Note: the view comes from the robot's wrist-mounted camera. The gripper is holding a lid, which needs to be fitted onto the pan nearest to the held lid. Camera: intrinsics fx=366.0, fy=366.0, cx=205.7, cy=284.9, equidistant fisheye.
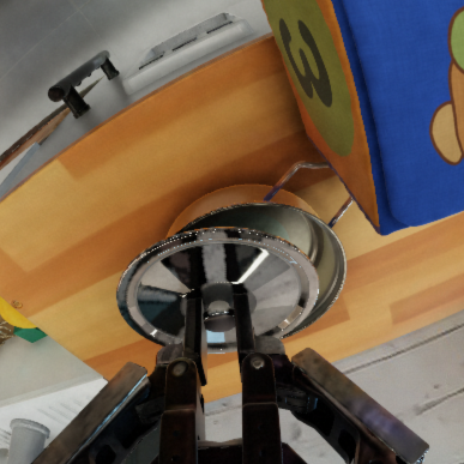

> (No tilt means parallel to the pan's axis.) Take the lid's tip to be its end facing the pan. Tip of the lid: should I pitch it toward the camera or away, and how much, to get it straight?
Away, 6.4°

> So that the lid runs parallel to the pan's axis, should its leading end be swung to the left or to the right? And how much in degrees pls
Left, 0.7°
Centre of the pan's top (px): (251, 288)
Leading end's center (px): (218, 300)
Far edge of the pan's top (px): (256, 345)
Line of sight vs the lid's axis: 53.4°
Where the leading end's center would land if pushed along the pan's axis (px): (218, 291)
